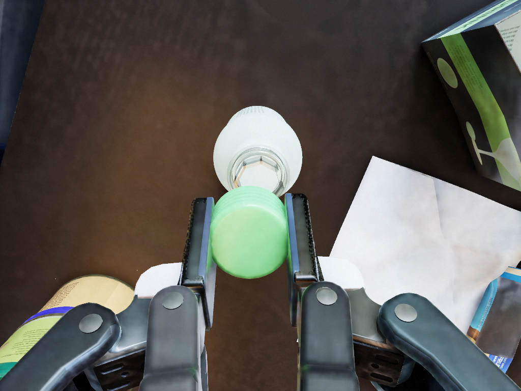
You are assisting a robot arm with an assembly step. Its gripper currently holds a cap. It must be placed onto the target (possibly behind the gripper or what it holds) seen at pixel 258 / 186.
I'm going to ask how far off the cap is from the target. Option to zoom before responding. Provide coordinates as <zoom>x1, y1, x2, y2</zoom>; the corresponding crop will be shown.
<zoom>150, 100, 310, 260</zoom>
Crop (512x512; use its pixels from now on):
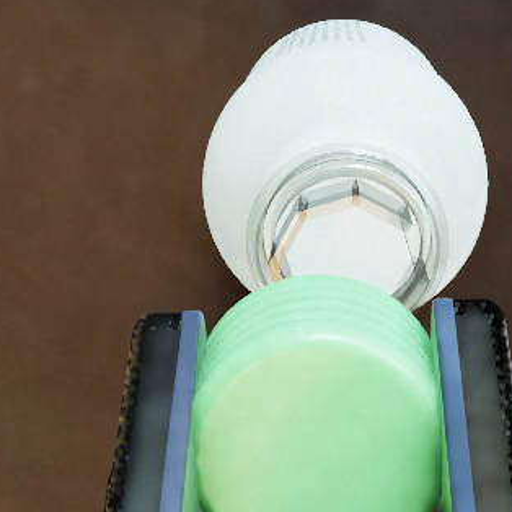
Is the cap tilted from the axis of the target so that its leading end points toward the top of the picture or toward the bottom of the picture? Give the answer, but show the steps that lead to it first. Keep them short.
Leading end at (319, 386)
10 mm back along its center line: (318, 425)
If it were straight, that would be at (318, 416)
The difference has a component of 9.4 px toward the bottom of the picture
At about 9.72 px/mm, that's 9.4 / 9.72 = 1.0 mm
Its back end leans asin(1.0 / 10) = 6° that way, so its leading end points toward the top of the picture
=> Up
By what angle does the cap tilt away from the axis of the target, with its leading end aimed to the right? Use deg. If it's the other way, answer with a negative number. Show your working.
Leading end at (319, 386)
10 mm back along its center line: (318, 425)
If it were straight, that would be at (318, 416)
The difference has a component of 0.1 px to the left
At about 10.23 px/mm, that's 0.1 / 10.23 = 0.0 mm
Its back end leans asin(0.0 / 10) = 0° that way
=> 0
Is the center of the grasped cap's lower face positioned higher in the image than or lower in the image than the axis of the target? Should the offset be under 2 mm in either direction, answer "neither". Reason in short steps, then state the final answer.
Leading end at (319, 386), target at (348, 275)
Gap along the axis ≈ 33.9 mm
Pushed straight on, it lands at (322, 308)
Its miss has a component of 33.1 px toward the bottom of the picture
Scale that way ≈ 7.69 px/mm
Offset = 33.1 / 7.69 = 4.3 mm
=> Lower
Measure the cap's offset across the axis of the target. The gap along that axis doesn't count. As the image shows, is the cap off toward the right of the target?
No
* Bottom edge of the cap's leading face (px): (320, 496)
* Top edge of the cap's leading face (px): (318, 270)
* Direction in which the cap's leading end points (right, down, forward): [-0.01, -0.33, 0.94]
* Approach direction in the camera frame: [-0.01, -0.24, 0.97]
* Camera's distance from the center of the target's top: 18.6 cm
